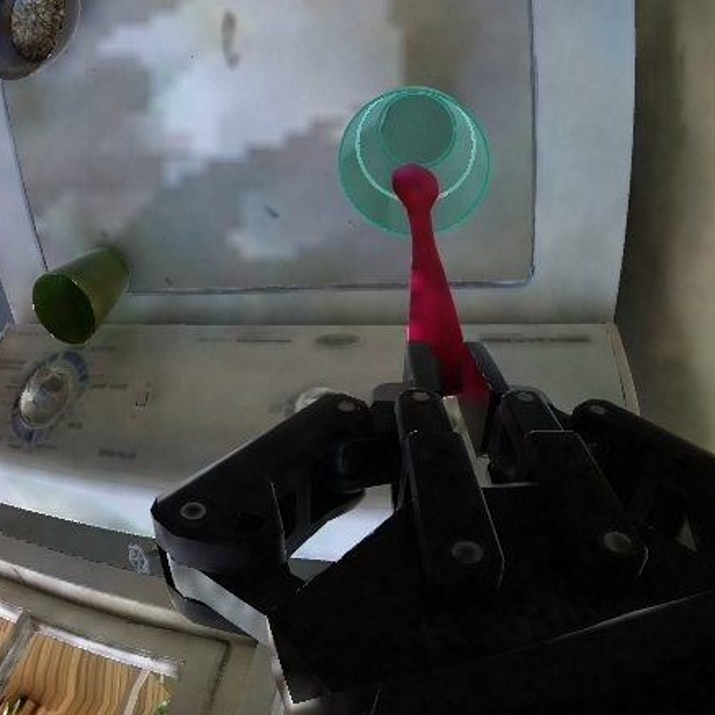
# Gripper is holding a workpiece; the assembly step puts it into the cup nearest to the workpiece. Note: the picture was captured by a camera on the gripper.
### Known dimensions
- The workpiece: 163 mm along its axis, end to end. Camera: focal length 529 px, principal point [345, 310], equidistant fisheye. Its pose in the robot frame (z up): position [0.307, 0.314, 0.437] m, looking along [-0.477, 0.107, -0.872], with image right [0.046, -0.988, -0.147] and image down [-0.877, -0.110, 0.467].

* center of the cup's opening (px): [413, 164]
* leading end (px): [413, 165]
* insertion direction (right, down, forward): [0.15, -0.47, 0.87]
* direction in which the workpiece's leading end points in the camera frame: [0.05, -0.67, 0.74]
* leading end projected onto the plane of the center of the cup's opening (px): [413, 164]
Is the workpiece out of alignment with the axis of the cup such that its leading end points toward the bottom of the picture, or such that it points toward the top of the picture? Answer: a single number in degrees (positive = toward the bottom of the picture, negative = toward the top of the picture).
-14
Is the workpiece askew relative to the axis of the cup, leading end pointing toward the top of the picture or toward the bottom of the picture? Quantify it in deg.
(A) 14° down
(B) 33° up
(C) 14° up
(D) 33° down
C
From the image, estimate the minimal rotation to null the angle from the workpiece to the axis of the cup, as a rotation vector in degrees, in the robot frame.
[-6, 14, 0]
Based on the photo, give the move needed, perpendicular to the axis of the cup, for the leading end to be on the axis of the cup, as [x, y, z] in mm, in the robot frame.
[0.0, -0.1, 0.0]
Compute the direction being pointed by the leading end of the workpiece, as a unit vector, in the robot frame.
[0.23, 0.10, -0.97]
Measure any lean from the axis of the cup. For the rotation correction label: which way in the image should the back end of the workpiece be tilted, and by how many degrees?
Left, 5°
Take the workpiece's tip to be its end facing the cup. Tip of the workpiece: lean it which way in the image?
Right
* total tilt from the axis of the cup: 15°
